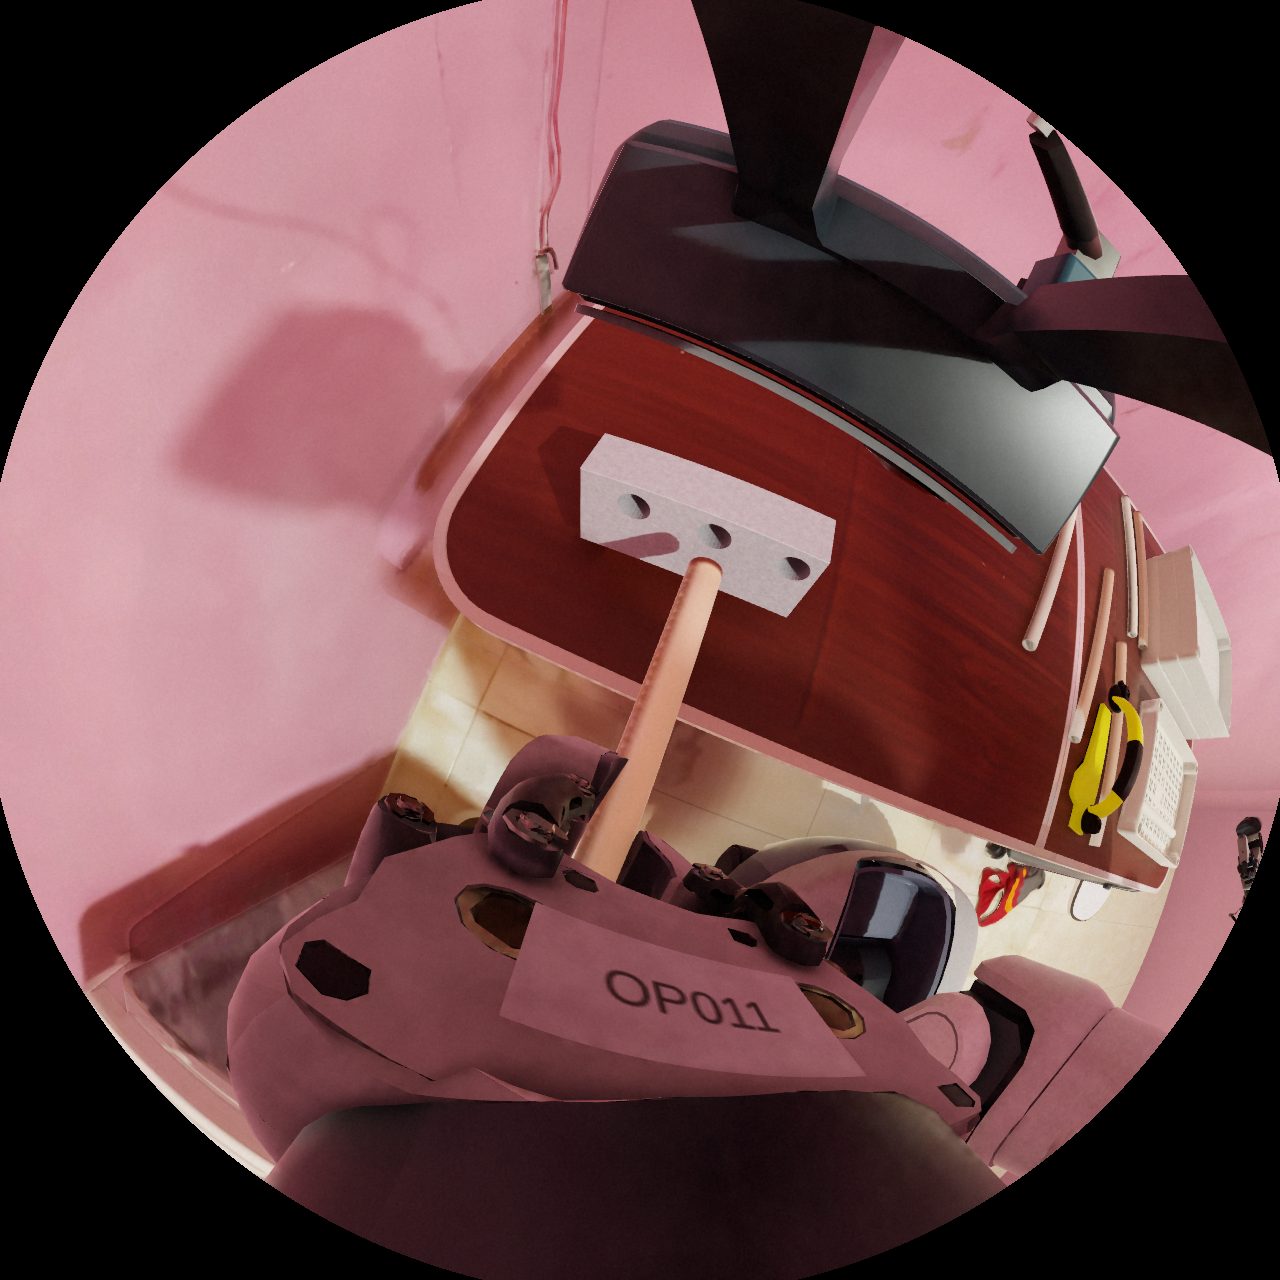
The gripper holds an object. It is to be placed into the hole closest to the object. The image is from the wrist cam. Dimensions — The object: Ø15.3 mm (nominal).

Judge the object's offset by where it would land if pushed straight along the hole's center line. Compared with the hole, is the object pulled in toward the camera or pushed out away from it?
Pulled in

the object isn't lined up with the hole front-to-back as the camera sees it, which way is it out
forward, toward the camera

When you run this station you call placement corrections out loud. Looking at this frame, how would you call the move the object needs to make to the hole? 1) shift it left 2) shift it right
1

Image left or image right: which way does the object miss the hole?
Image right

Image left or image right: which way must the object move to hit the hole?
Image left

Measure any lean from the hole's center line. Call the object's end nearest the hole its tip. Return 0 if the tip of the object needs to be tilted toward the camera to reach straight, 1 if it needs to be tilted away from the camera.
0

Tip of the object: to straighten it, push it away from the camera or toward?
Toward
